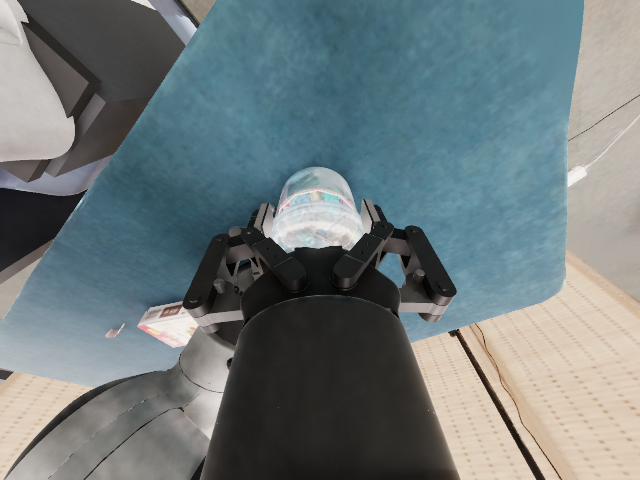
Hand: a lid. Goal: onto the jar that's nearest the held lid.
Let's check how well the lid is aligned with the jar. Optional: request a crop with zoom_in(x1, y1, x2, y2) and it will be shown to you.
zoom_in(200, 110, 380, 290)
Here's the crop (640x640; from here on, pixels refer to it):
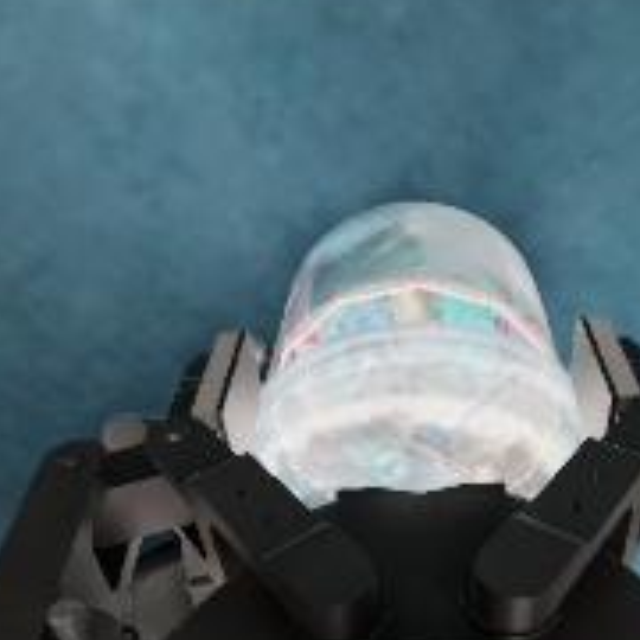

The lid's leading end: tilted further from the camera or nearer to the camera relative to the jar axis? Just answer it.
Nearer

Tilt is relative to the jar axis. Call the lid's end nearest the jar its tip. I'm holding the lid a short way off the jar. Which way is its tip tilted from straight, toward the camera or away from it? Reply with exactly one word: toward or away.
toward

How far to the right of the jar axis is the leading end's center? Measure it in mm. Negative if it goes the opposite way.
1

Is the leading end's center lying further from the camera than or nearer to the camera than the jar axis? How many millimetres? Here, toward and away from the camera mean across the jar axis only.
Nearer, 4 mm
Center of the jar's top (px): [415, 418]
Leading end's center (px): [418, 454]
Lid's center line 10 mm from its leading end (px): [420, 481]
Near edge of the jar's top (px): [412, 284]
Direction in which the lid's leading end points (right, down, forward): [-0.05, -0.77, 0.63]
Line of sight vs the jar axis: 36°
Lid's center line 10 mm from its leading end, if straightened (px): [419, 476]
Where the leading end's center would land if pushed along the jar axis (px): [417, 408]
